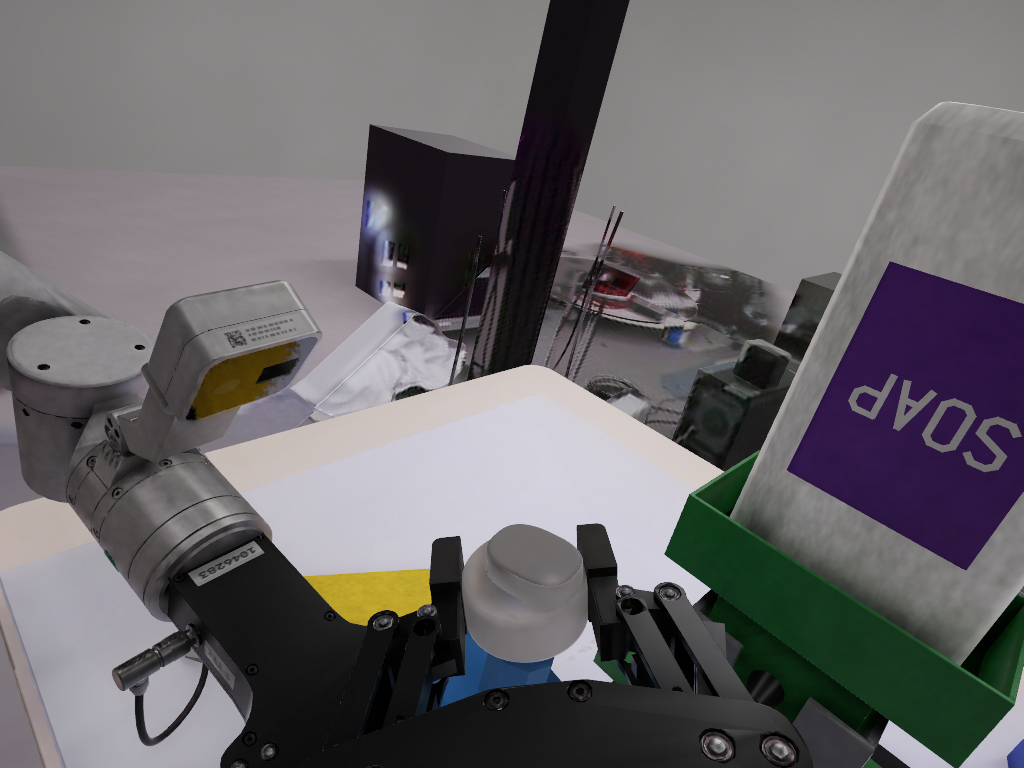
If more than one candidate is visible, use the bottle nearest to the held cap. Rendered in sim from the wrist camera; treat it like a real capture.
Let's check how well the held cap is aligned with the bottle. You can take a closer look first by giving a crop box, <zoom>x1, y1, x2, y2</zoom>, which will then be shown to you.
<zoom>410, 470, 640, 700</zoom>
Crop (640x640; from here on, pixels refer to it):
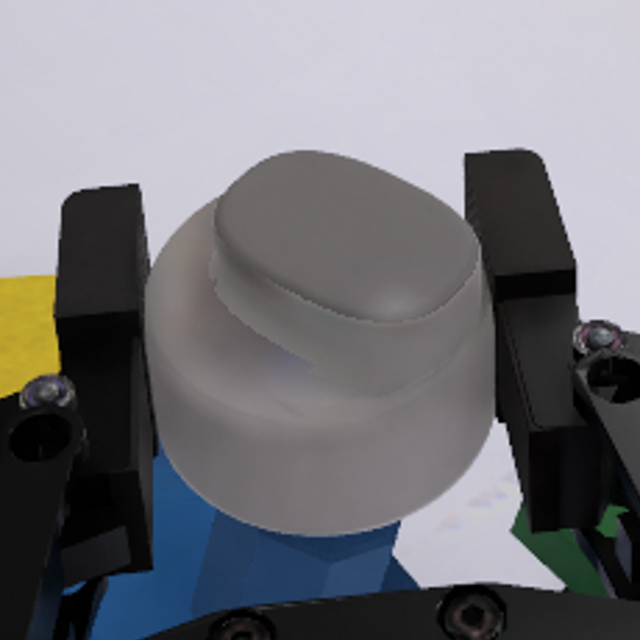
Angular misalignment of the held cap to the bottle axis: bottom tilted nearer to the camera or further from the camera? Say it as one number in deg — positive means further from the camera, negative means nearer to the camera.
5
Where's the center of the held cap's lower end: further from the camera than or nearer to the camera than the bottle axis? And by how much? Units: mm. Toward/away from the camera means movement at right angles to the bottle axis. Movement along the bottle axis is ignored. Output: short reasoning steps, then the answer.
Bottom at (324, 389), bottle at (320, 478)
Gap along the axis ≈ 5.1 mm
Pushed straight on, it lands at (314, 425)
Its miss has a component of 47.9 px further from the camera
Scale that way ≈ 8.09 px/mm
Offset = 47.9 / 8.09 = 5.9 mm
=> Further, 5.9 mm
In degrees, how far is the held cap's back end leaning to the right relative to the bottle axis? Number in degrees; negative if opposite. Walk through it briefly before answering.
Bottom at (324, 389)
20 mm back along its center line: (312, 237)
If it were straight, that would be at (369, 237)
The difference has a component of 54.6 px to the left
At about 10.85 px/mm, that's 54.6 / 10.85 = 5.0 mm
Its back end leans asin(5.0 / 20) = 14° that way, so its bottom points to the right
=> -14
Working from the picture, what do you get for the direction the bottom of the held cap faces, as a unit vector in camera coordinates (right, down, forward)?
[0.07, 0.88, 0.47]
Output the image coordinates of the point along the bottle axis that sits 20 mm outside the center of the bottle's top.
(366, 328)
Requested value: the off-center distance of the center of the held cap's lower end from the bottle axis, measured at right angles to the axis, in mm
6.3 mm
